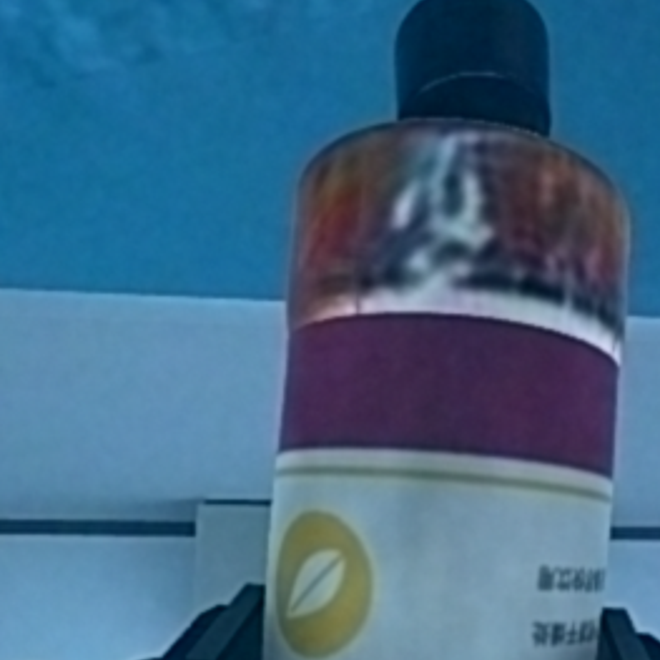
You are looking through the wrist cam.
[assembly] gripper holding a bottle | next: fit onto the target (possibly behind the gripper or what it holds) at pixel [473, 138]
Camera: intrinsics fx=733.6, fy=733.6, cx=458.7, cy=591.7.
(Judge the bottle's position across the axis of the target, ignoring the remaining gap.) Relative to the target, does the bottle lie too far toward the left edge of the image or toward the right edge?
It lies too far toward the left edge.
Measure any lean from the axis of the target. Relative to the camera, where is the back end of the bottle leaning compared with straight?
Away from the camera
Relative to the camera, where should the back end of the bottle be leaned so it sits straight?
Toward the camera
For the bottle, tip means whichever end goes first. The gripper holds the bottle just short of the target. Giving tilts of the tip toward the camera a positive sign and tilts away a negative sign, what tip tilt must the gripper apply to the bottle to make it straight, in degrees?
-13°
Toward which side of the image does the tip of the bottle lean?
Right
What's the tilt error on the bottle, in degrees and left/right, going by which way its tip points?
6° right
